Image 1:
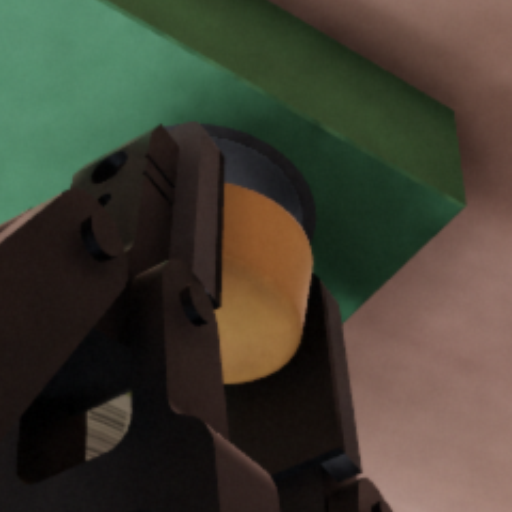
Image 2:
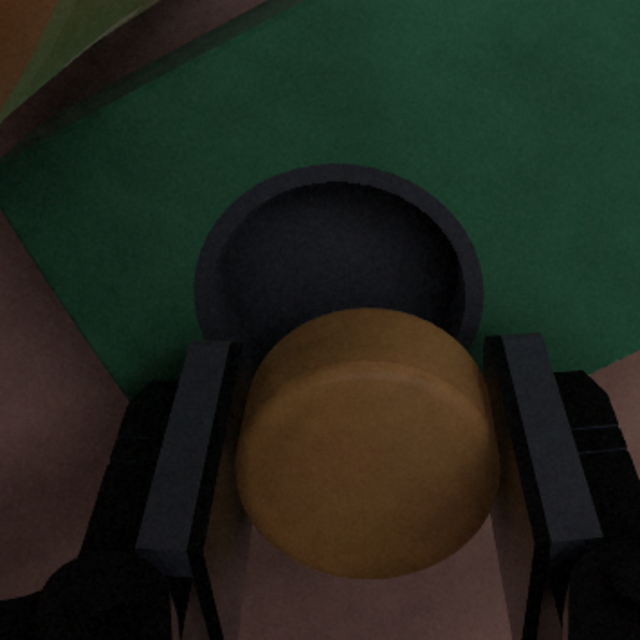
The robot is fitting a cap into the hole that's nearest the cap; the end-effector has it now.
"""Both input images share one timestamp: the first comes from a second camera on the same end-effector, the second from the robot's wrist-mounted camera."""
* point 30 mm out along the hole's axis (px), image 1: [179, 340]
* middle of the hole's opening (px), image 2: [338, 301]
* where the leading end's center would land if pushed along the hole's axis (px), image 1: [231, 182]
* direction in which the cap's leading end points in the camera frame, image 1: [0.17, -0.58, 0.80]

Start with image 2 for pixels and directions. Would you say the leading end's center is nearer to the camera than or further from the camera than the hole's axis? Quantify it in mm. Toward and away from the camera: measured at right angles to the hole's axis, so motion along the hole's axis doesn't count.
8.1 mm further

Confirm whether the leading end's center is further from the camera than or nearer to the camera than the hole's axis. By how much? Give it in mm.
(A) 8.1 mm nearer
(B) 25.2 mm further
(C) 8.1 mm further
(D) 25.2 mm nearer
C
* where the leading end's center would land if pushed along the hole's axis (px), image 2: [367, 351]
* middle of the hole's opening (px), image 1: [204, 212]
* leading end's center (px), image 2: [368, 413]

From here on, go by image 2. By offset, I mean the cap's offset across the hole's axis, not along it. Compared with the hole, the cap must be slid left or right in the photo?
Left
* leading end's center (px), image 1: [220, 246]
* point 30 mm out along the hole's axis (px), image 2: [333, 421]
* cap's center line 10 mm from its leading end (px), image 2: [368, 454]

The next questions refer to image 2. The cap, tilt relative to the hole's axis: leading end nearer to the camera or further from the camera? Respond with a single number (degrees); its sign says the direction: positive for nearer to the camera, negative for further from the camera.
-5

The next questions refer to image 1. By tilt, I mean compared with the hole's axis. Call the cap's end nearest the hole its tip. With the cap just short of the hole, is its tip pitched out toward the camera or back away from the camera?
Out toward the camera

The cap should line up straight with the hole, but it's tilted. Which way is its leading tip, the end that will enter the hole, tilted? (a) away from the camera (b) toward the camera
b

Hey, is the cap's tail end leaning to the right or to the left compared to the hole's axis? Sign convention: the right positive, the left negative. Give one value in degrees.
-3
